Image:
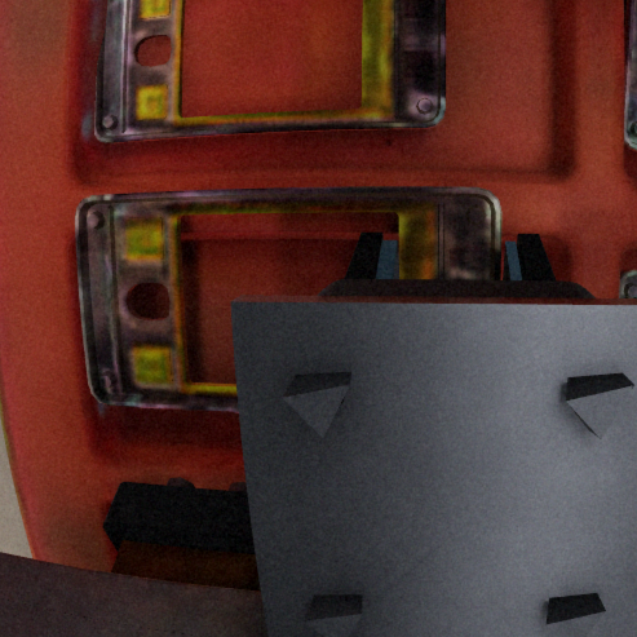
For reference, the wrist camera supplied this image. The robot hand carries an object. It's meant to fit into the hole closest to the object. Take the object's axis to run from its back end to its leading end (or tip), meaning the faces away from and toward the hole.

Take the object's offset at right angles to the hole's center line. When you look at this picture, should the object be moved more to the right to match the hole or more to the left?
right
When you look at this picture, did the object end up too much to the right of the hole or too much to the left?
left
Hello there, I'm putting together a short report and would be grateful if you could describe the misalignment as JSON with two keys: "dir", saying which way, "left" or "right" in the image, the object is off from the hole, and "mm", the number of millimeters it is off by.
{"dir": "left", "mm": 2}
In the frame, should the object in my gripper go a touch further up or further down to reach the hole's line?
down
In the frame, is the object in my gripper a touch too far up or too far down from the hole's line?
up
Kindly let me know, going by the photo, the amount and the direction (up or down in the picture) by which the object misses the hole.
Up, 18 mm
